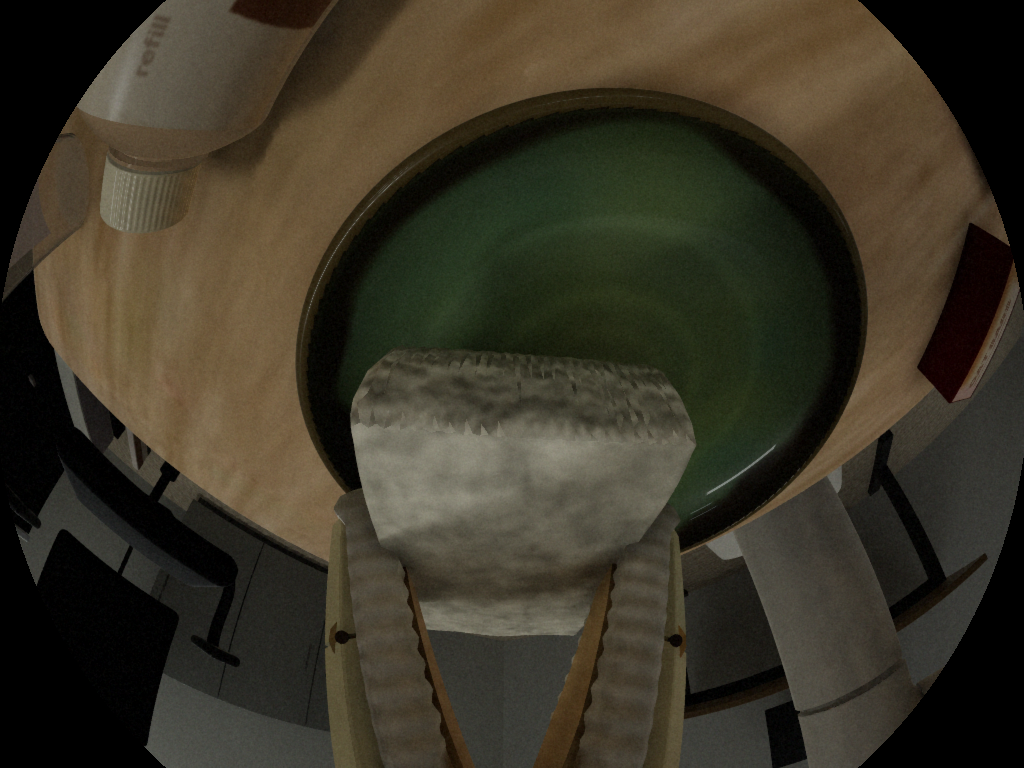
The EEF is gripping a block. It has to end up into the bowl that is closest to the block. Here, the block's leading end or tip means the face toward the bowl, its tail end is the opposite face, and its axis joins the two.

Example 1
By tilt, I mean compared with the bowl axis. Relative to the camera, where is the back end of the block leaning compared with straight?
Toward the camera
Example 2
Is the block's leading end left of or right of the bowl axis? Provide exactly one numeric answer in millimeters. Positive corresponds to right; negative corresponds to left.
-36
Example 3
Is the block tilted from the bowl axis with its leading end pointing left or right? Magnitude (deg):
Left, 1.9°
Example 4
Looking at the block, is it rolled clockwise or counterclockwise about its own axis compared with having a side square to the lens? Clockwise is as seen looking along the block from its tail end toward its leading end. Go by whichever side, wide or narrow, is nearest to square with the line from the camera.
Clockwise
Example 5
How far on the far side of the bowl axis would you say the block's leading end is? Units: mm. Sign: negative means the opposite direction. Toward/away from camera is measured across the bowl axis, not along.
5
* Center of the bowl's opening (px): [617, 459]
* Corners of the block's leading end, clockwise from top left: [391, 341], [655, 362], [570, 576], [424, 570]
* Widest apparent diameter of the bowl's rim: 562 px
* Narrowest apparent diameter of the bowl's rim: 451 px
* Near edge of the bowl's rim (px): [605, 105]
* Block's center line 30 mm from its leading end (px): [509, 585]
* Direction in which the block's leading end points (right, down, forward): [-0.01, -0.53, 0.85]
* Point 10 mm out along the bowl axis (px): [623, 485]
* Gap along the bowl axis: 7 mm
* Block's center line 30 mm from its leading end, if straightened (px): [508, 589]
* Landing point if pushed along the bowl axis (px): [509, 482]
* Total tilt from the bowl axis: 6.5°
